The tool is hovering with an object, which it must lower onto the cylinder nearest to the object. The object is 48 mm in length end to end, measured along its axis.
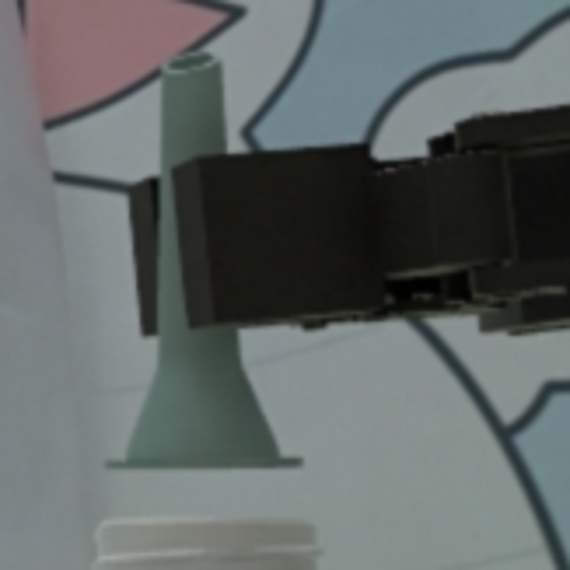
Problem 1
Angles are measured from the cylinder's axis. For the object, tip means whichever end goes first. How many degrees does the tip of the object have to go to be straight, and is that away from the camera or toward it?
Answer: 5°, toward the camera
